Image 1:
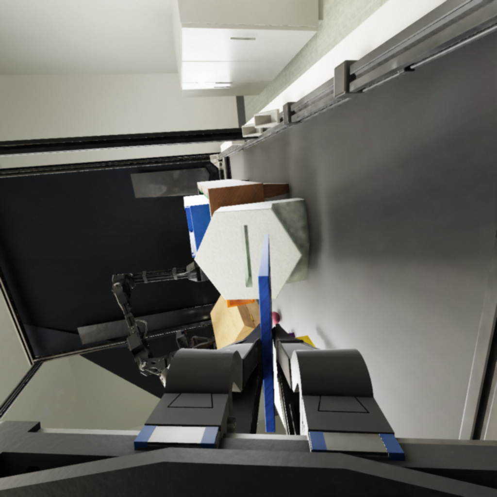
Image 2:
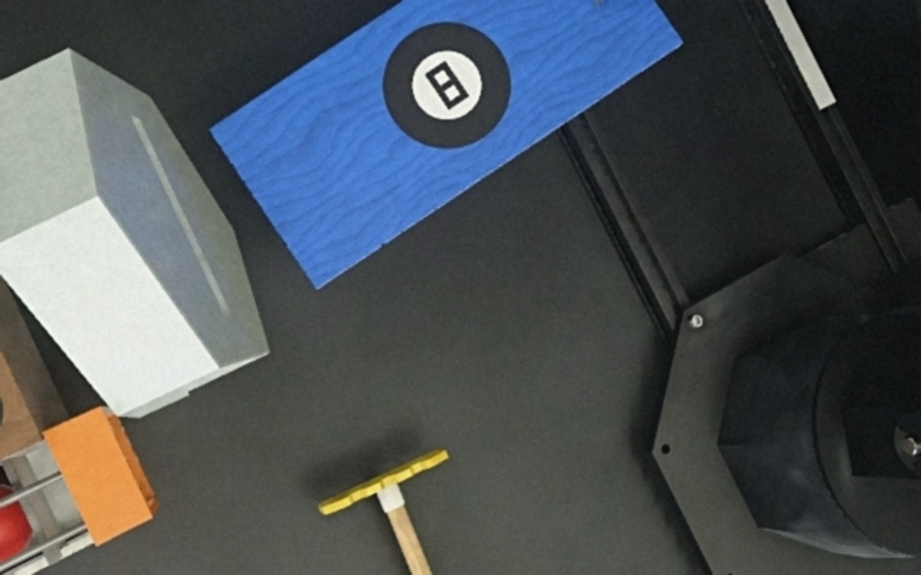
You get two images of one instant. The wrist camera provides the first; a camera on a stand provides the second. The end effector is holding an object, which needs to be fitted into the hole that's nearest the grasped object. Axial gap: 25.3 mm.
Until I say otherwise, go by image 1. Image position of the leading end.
[268, 267]
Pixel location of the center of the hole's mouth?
[246, 257]
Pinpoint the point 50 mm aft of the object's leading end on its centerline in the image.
[268, 278]
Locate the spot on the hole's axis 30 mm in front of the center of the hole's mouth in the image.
[243, 265]
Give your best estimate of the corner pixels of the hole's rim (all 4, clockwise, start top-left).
[240, 225], [247, 224], [252, 287], [245, 287]
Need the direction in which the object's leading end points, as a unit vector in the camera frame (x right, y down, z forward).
[0.08, -0.16, 0.98]
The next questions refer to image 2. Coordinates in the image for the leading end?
[263, 209]
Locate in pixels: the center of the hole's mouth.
[181, 216]
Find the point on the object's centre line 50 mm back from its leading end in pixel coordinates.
[358, 145]
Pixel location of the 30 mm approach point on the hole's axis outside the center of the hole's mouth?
[248, 184]
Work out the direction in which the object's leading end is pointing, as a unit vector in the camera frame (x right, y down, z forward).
[-0.83, 0.56, -0.03]
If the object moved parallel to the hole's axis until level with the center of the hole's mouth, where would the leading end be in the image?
[211, 234]
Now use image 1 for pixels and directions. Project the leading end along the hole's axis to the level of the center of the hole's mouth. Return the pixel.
[268, 260]
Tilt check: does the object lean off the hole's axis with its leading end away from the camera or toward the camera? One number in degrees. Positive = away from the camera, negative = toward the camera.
9
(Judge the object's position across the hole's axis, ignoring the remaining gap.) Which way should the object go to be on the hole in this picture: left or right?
left
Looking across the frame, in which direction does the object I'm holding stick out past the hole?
To the right.
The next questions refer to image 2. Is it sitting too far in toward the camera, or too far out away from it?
Too far out away from it
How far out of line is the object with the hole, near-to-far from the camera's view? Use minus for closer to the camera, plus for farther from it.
+27.7 mm
